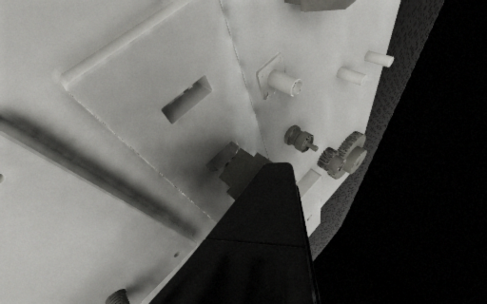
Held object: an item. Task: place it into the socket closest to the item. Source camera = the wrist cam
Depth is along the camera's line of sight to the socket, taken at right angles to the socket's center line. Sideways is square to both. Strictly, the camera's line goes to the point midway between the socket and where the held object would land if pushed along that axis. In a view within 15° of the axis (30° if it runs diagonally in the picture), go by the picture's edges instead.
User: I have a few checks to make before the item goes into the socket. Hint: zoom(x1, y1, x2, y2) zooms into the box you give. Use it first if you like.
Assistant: zoom(170, 100, 270, 200)
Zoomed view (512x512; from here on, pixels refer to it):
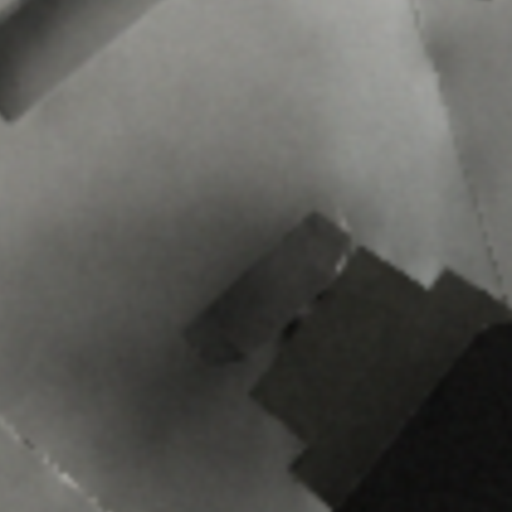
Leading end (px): [327, 335]
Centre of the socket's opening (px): [275, 291]
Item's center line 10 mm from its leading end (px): [401, 391]
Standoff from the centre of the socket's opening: 7.9 mm
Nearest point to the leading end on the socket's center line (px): [330, 336]
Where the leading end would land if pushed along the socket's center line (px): [273, 290]
